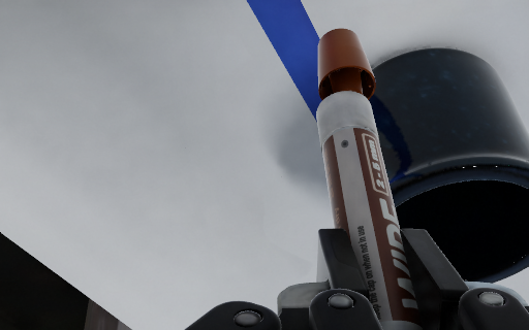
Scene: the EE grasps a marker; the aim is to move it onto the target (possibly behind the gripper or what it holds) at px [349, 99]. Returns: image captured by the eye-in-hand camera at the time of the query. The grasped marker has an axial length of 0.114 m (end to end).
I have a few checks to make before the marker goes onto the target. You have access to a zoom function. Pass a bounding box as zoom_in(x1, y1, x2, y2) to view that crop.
zoom_in(290, 60, 430, 200)
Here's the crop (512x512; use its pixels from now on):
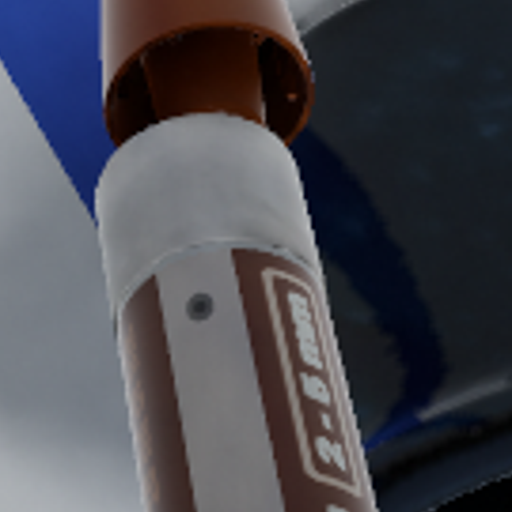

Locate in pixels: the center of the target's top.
x=217, y=146

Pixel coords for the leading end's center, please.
x=195, y=190

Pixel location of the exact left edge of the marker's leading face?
x=96, y=210

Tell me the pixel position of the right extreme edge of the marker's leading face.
x=296, y=169

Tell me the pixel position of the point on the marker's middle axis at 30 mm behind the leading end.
x=244, y=438

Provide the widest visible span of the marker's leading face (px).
204 px

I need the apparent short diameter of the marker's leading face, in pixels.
149 px

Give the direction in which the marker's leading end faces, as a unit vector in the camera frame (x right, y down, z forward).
[-0.04, -0.72, 0.70]

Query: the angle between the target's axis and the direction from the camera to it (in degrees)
43°

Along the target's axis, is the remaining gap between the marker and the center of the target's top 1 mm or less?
Yes

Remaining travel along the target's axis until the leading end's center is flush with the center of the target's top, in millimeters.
0.5 mm

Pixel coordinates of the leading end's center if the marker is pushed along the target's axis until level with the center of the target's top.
x=195, y=186

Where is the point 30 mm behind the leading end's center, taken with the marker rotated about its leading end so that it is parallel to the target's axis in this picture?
x=242, y=444

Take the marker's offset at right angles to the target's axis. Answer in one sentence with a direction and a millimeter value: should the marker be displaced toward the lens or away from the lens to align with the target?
It should be displaced 4.2 mm toward the lens.

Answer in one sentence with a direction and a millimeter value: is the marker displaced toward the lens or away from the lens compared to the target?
It is displaced 4.2 mm away from the lens.
